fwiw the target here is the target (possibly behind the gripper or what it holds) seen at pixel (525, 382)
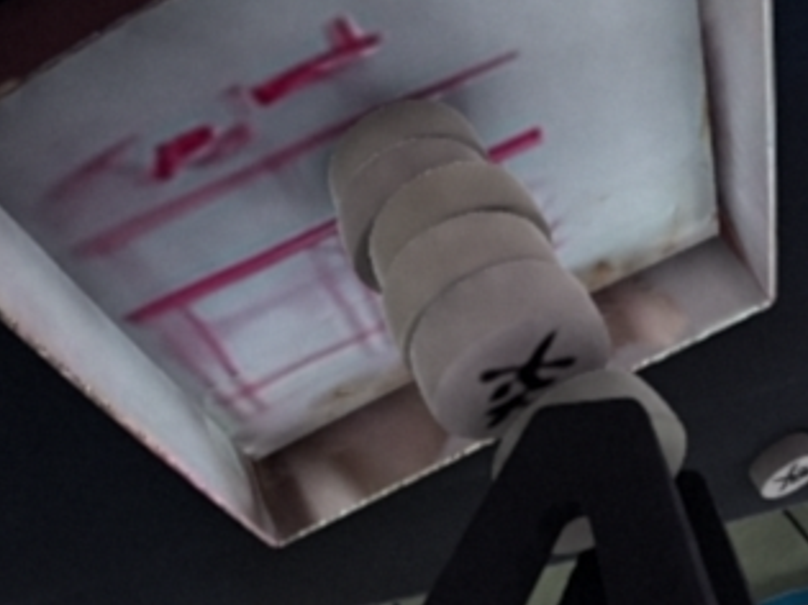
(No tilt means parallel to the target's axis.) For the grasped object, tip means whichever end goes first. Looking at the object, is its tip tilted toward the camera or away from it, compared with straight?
away

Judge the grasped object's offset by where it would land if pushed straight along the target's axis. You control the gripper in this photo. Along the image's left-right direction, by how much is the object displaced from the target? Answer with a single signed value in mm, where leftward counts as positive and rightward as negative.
-2.0 mm

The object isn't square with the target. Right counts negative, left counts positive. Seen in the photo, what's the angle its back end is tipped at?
-9.8°

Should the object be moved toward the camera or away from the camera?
toward the camera
